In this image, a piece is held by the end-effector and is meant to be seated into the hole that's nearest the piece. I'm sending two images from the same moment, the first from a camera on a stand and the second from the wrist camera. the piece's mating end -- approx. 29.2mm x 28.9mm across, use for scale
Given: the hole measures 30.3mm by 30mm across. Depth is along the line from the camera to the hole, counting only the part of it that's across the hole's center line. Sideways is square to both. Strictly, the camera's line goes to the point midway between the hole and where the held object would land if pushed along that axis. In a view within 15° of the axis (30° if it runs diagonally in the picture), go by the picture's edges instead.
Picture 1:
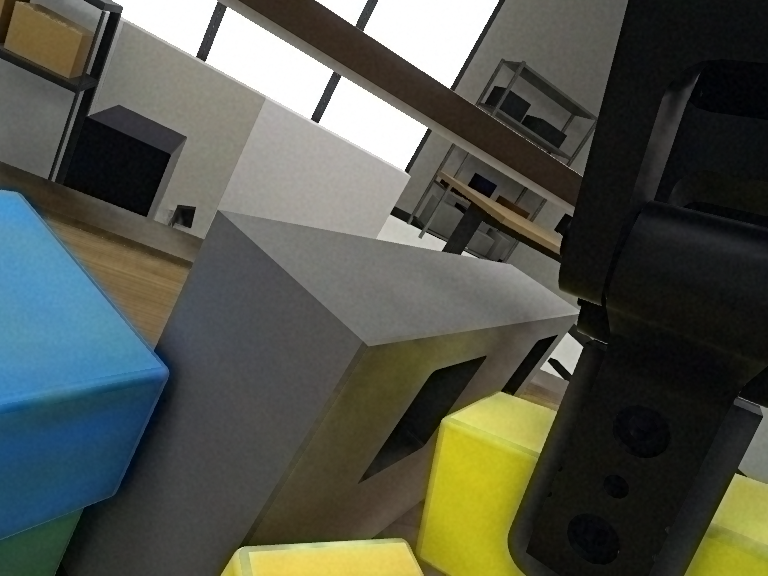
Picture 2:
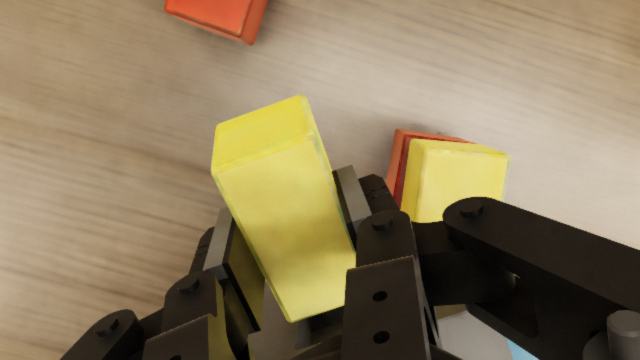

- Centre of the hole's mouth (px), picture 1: (427, 414)
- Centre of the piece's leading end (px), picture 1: (458, 464)
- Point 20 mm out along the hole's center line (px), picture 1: (499, 481)
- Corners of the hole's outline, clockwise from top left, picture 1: (432, 371), (488, 354), (423, 446), (356, 485)
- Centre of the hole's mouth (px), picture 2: (339, 314)
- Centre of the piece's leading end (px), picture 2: (325, 280)
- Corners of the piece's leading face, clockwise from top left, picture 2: (282, 266), (357, 241), (375, 297), (288, 326)
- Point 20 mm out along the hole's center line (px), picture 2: (318, 261)
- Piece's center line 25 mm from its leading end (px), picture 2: (302, 226)
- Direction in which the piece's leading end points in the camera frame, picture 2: [0.30, 0.80, 0.52]
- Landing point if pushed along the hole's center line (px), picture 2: (336, 309)
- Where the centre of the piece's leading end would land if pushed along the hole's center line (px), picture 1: (420, 428)
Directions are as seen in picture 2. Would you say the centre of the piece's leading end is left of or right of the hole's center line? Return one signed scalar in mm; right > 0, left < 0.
0
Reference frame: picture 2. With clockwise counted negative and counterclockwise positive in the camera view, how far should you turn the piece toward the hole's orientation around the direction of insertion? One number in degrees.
-2°
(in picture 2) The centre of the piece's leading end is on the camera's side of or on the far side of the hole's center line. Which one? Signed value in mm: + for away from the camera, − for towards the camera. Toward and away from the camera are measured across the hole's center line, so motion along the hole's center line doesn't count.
4
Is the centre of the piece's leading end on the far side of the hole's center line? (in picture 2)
Yes
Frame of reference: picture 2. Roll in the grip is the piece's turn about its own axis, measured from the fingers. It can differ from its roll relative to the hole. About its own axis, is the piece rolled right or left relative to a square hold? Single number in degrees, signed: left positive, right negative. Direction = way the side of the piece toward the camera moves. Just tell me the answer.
-1
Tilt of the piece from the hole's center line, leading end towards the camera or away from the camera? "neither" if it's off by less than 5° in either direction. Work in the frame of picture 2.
Away
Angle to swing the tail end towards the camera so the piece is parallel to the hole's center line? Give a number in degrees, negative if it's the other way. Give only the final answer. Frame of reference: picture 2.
-22
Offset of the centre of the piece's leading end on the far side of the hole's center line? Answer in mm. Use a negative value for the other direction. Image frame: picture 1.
3
